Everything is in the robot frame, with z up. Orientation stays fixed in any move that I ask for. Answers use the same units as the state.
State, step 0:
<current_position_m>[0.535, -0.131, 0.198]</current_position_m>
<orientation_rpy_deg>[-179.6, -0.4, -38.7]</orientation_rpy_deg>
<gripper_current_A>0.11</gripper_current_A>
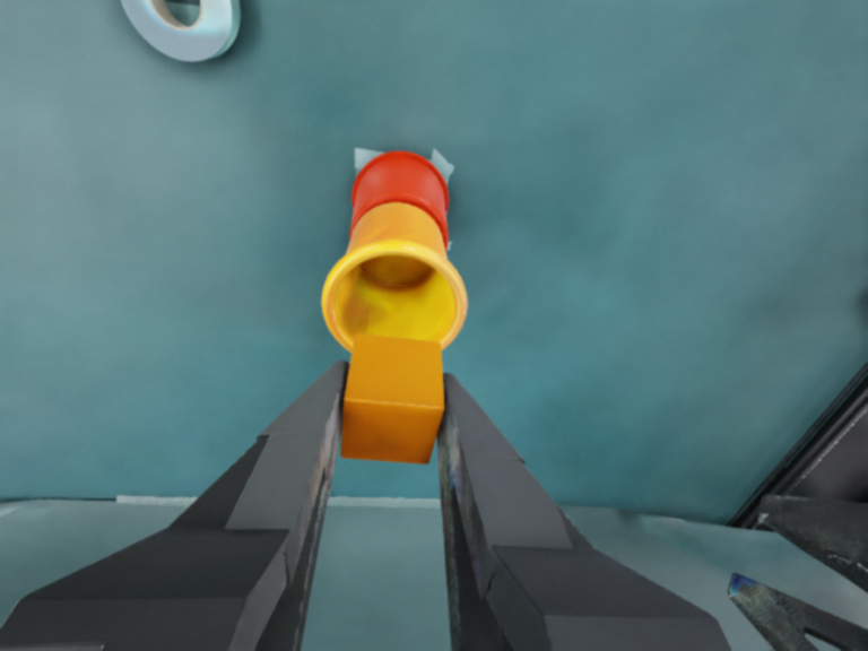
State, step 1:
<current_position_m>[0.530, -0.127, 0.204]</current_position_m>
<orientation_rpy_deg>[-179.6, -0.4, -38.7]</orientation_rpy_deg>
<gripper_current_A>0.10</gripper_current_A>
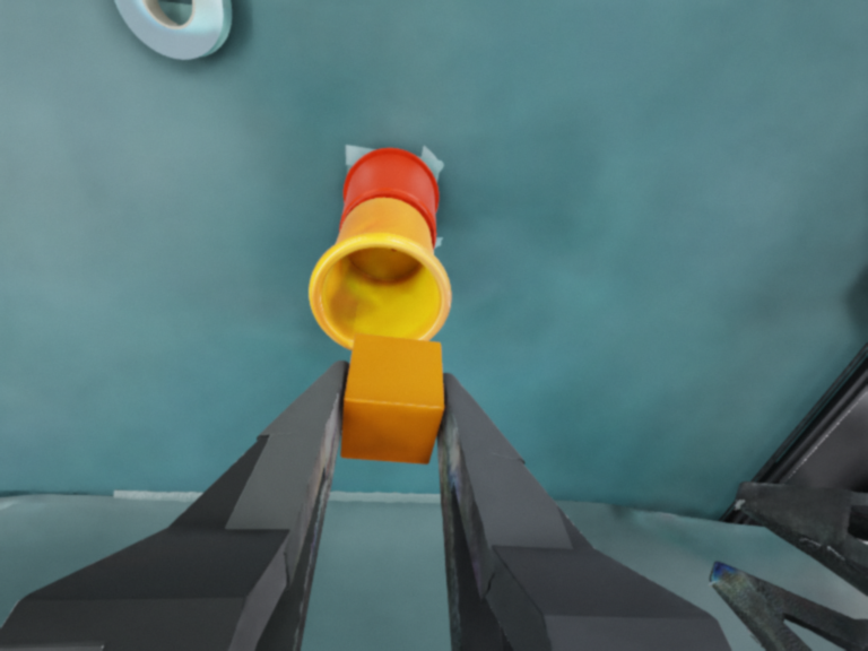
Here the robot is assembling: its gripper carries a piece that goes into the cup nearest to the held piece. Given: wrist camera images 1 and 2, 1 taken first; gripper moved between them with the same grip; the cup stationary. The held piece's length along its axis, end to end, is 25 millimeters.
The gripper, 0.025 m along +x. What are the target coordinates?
[0.555, -0.127, 0.204]
